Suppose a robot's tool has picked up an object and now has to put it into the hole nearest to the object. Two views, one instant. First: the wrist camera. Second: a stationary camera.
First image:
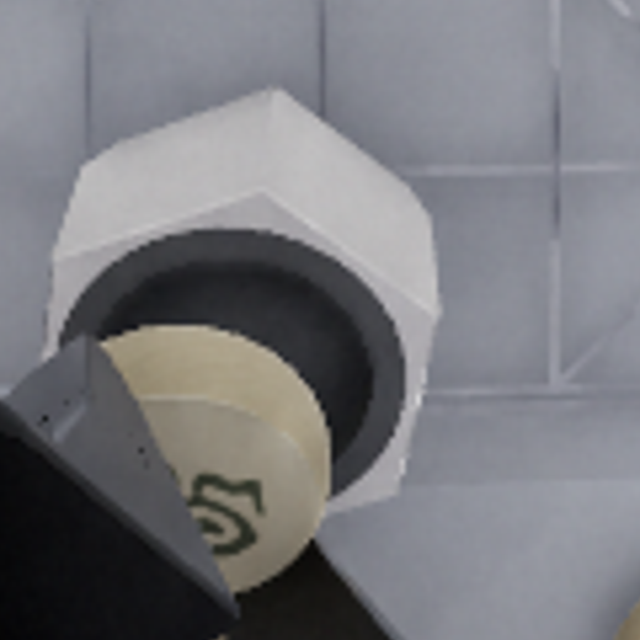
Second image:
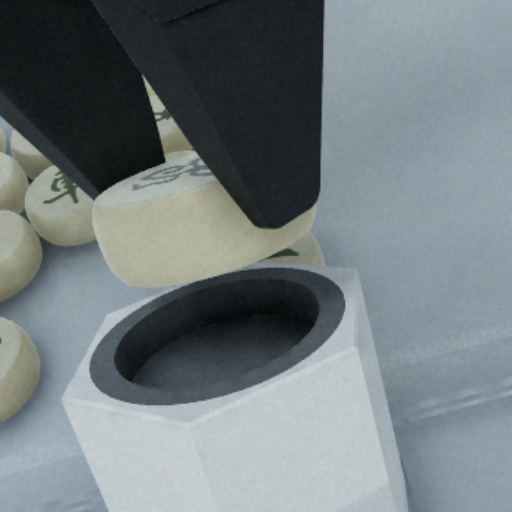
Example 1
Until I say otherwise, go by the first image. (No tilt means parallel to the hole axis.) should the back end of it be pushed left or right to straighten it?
left
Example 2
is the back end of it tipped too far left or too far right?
right
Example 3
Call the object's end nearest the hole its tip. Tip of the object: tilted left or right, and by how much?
Left by 2°
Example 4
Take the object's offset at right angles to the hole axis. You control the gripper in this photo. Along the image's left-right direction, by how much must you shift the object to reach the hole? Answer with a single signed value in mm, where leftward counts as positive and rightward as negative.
-5.0 mm
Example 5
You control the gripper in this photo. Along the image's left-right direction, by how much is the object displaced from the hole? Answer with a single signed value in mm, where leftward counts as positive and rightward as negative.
+5.0 mm
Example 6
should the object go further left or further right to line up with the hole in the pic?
further right
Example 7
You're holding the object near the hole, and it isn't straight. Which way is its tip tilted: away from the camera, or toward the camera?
toward
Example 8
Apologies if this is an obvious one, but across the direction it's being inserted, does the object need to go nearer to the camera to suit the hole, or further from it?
further
